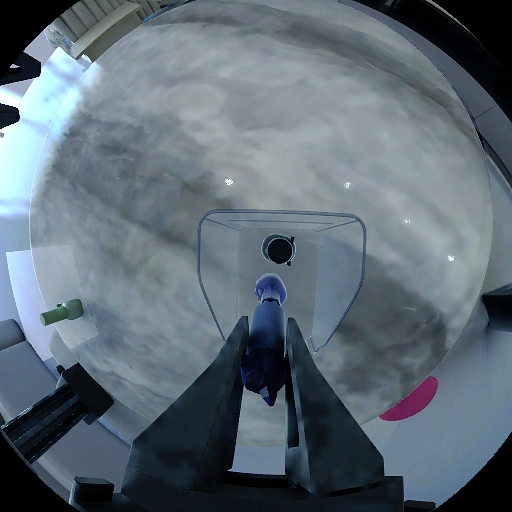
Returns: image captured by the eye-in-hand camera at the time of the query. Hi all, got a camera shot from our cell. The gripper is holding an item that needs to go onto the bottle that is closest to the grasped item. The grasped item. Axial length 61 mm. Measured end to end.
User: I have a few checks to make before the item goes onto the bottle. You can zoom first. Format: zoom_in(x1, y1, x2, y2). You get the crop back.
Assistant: zoom_in(210, 270, 340, 400)
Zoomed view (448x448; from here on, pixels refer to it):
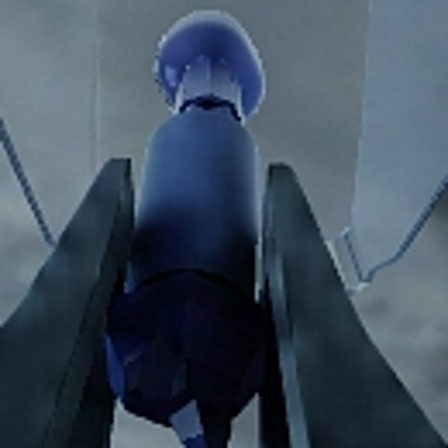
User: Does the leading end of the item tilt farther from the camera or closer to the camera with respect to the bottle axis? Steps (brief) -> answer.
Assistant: If it were straight, the item would be seen about 20° from end-on
It's seen about 34° from end-on
Its tail end leans 34 - 20 = 14° farther from the camera, so its leading end points closer to the camera
=> closer
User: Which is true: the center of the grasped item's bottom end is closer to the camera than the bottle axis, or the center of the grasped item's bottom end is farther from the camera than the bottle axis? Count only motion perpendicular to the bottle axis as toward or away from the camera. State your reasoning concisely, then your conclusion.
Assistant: Leading end at (202, 157), bottle at (207, 128)
Gap along the axis ≈ 27.9 mm
Pushed straight on, it lands at (206, 115)
Its miss has a component of 12.9 px closer to the camera
Scale that way ≈ 4.34 px/mm
Offset = 12.9 / 4.34 = 3.0 mm
=> closer
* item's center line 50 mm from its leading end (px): (184, 367)
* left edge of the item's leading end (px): (145, 152)
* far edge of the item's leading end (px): (198, 202)
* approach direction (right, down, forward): [0.09, -0.06, 0.99]
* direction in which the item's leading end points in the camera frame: [0.10, -0.30, 0.95]
